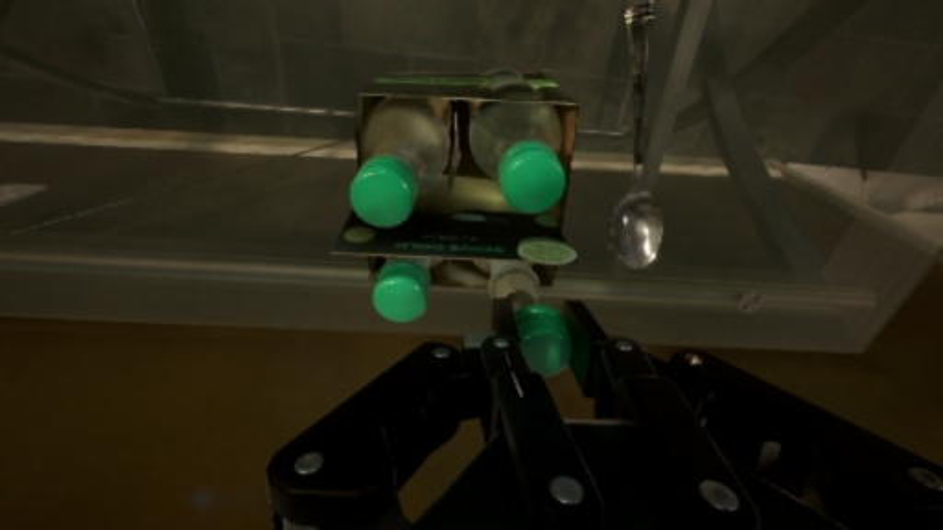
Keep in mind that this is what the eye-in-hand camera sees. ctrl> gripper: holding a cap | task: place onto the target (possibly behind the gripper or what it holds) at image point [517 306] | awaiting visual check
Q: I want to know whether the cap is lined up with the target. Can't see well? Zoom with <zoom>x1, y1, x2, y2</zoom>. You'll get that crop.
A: <zoom>440, 180, 630, 370</zoom>
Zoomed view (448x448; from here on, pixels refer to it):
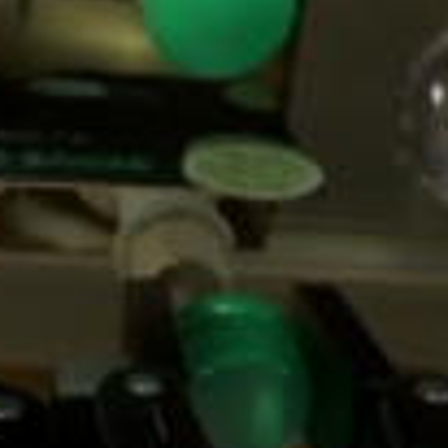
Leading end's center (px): (222, 347)
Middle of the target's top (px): (181, 297)
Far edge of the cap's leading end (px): (232, 397)
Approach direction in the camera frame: [-0.02, -0.54, 0.84]
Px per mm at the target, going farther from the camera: 3.9
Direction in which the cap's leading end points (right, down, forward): [-0.01, -0.55, 0.83]
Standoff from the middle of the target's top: 21.9 mm
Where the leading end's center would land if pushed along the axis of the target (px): (206, 273)
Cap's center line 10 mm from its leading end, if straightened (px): (231, 386)

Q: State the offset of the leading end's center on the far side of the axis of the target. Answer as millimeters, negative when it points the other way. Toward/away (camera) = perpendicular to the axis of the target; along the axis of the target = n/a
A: -4.9

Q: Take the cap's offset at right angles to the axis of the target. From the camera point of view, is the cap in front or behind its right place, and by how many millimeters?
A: In front, 4.9 mm

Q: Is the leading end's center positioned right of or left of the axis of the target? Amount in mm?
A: 5.7 mm right

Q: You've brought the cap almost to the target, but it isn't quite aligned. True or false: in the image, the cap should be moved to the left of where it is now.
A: True
